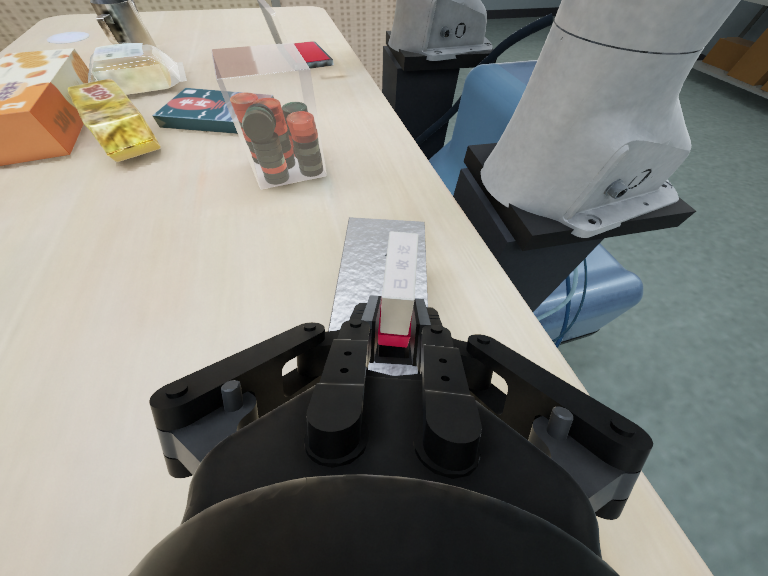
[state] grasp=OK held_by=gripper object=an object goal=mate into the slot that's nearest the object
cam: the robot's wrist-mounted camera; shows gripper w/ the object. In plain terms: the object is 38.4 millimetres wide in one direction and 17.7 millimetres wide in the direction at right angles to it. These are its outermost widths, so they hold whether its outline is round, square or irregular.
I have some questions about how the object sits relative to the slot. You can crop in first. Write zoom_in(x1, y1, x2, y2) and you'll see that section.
zoom_in(300, 190, 490, 380)
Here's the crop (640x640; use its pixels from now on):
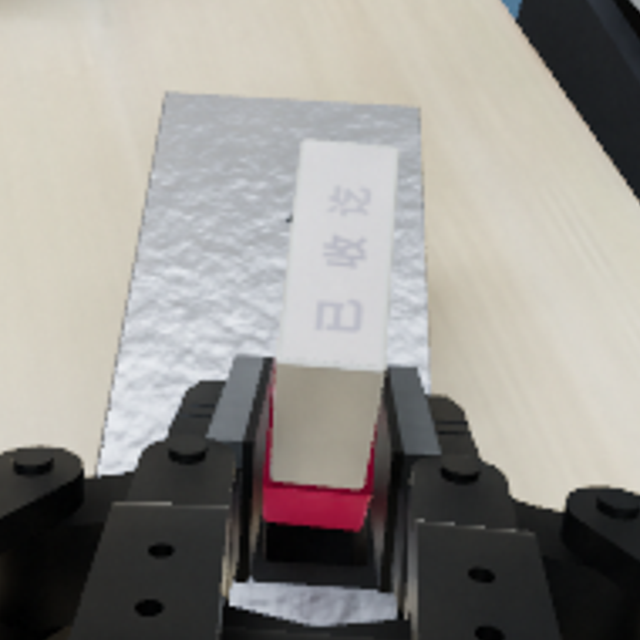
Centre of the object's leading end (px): (321, 425)
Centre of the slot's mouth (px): (318, 464)
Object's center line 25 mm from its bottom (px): (326, 373)
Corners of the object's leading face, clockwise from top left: (284, 330), (374, 338), (361, 531), (262, 521)
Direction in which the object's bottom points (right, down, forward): [0.00, 0.44, 0.90]
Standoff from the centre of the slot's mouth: 7.7 mm
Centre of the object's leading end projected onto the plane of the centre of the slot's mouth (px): (318, 444)

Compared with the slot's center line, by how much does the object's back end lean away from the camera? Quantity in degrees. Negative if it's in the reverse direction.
-8

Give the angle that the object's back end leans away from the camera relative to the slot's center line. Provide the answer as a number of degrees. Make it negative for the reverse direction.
-8

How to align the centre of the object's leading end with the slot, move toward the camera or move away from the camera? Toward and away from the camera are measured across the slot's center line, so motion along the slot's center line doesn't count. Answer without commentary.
Toward

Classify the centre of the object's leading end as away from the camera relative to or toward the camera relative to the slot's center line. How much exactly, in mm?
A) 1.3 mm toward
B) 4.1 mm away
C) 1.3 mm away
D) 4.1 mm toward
B

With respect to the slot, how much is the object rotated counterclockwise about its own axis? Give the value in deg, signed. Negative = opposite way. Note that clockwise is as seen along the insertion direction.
-3

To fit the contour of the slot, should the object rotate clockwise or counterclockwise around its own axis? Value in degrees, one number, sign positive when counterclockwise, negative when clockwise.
3
